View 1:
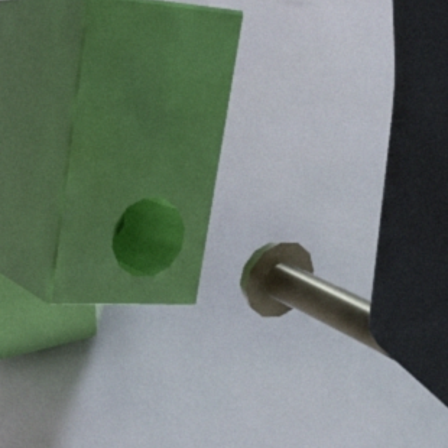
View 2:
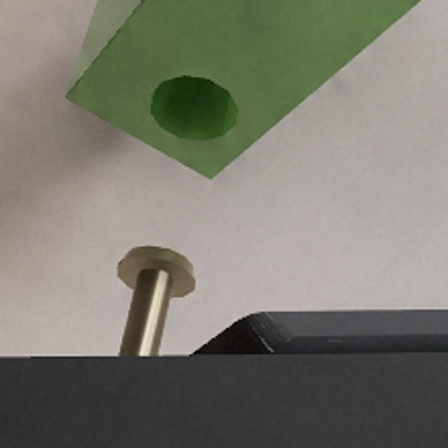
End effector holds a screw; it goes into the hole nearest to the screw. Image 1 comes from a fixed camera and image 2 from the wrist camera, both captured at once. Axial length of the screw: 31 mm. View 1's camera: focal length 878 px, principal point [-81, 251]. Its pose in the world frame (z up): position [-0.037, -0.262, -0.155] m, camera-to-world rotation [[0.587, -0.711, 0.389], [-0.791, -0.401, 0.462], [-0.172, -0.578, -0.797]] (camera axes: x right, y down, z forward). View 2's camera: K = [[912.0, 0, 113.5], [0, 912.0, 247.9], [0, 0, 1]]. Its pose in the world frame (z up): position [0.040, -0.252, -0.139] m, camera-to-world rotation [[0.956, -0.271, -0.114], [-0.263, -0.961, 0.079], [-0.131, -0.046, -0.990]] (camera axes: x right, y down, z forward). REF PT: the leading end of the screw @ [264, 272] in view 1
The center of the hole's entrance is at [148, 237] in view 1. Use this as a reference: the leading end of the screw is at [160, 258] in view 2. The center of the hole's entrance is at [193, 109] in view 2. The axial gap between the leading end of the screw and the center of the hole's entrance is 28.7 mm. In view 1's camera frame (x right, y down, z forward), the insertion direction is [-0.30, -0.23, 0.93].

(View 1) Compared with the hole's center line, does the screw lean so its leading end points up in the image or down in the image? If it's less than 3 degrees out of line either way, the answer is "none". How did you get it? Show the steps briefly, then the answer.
Leading end at [264, 272]
10 mm back along its center line: [320, 299]
If it were straight, that would be at [319, 293]
The difference has a component of 5.8 px down in the image
At about 8.39 px/mm, that's 5.8 / 8.39 = 0.7 mm
Its back end leans asin(0.7 / 10) = 4° that way, so its leading end points up in the image
Answer: up

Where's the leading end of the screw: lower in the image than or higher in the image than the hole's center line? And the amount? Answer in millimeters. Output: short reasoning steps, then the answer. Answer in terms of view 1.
Leading end at [264, 272], hole at [148, 237]
Gap along the axis ≈ 28.7 mm
Pushed straight in, it lands at [146, 228]
Its miss has a component of 7.8 px up in the image
Scale that way ≈ 6.25 px/mm
Offset = 7.8 / 6.25 = 1.2 mm
Answer: 1.2 mm higher

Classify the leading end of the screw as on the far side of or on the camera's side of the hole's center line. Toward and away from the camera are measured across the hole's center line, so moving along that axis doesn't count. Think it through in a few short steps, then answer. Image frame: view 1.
View 1: leading end at [264, 272], hole at [148, 237]
View 2: leading end at [160, 258], hole at [193, 109]
Let g be the gap along the axis, d the offset away from view 1's camera, and s the offset downward in view 1
s ≈ -1.2 mm
In view 1 it looks 15.3 mm out along the axis: 0.56 g + 0.83 d + 0.01 s = 15.3
In view 2 it looks 0.0 mm across the axis (right is positive): 0.75 d - 0.66 s = 0.0
Solving: g = 28.9 mm, d = -1.1 mm
Answer: camera's side

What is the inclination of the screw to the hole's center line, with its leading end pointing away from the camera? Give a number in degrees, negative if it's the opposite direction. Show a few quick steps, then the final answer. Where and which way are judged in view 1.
Leading end at [264, 272]
10 mm back along its center line: [320, 299]
If it were straight, that would be at [319, 293]
The difference has a component of 3.6 px away from the camera
At about 6.45 px/mm, that's 3.6 / 6.45 = 0.6 mm
Its back end leans asin(0.6 / 10) = 3° that way, so its leading end points towards the camera
Answer: -3

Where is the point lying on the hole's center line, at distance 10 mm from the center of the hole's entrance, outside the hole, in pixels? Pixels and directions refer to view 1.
[184, 251]

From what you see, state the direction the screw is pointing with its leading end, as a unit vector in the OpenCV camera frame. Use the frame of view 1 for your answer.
[-0.32, -0.31, 0.90]

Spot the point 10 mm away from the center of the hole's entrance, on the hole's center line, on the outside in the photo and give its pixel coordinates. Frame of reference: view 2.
[182, 159]

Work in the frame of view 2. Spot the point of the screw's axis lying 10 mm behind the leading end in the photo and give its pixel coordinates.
[144, 327]

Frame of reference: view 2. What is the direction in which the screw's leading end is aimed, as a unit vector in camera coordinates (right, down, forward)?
[0.22, -0.84, 0.50]

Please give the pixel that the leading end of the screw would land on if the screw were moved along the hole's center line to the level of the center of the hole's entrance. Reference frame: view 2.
[194, 101]
